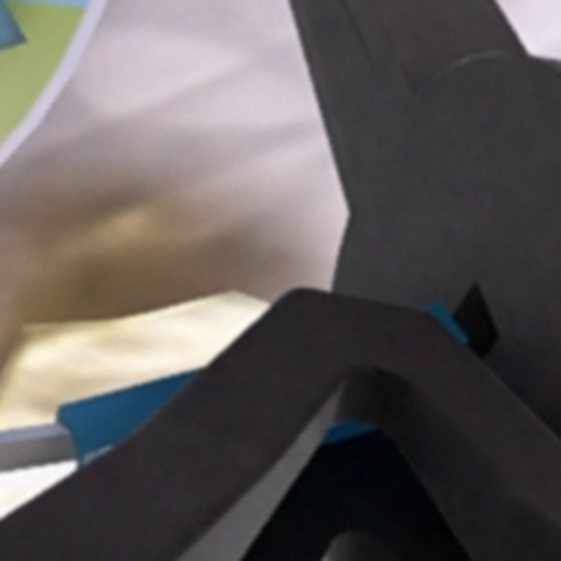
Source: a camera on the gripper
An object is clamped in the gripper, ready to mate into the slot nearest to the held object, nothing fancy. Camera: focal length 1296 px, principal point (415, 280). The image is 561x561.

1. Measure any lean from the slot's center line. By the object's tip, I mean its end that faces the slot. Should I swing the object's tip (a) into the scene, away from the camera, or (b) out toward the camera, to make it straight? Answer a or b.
b

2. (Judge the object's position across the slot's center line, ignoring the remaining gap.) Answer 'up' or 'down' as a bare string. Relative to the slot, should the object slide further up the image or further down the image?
up

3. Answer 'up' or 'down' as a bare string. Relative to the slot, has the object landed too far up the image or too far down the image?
down

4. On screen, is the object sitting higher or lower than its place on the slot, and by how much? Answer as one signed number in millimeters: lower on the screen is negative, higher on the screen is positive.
-0.6 mm

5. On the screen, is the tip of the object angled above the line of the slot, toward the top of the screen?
Yes

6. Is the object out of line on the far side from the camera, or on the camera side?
On the camera side, 1.9 mm.

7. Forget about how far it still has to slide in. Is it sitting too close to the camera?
Yes

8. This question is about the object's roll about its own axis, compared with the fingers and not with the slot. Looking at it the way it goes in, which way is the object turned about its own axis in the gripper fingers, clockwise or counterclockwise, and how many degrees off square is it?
13.2° clockwise

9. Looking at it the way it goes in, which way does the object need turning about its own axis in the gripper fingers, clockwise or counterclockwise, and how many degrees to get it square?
13.2° counterclockwise

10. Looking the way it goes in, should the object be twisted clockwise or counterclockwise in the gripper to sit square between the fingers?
It should be twisted counterclockwise in the gripper.
